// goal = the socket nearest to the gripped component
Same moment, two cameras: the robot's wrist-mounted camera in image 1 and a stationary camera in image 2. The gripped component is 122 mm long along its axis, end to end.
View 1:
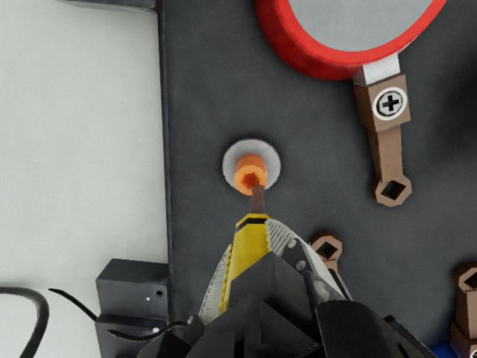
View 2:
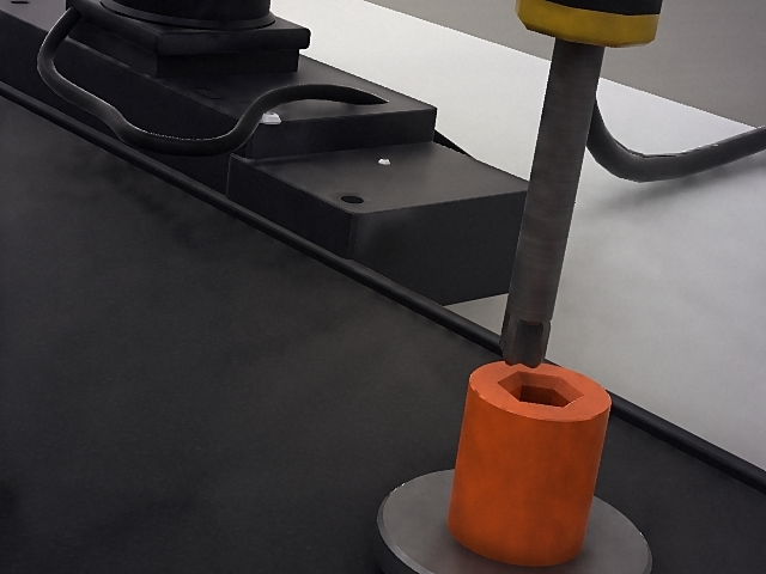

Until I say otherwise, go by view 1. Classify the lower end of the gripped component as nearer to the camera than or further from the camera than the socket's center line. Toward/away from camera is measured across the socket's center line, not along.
further
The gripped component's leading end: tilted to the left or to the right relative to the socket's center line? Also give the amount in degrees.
right, 1.2 degrees
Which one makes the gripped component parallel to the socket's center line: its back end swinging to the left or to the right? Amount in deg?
right, 1.2 degrees
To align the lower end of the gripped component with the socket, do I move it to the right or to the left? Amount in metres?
left, 0.0062 m
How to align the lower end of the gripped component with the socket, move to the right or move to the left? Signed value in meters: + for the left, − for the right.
0.0062
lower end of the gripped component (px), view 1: (258, 185)
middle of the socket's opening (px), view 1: (250, 180)
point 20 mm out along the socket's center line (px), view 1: (250, 191)
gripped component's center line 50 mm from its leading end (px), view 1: (257, 217)
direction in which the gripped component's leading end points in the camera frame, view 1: [0.08, -0.39, 0.92]
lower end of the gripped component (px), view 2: (519, 361)
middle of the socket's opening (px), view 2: (540, 388)
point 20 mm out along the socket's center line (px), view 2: (557, 293)
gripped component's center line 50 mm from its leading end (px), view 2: (567, 109)
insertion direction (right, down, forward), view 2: [-0.13, 0.93, 0.34]
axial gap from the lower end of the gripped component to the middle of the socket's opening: 0.0065 m
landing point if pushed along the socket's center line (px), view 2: (514, 392)
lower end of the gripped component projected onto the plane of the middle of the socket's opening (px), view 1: (258, 182)
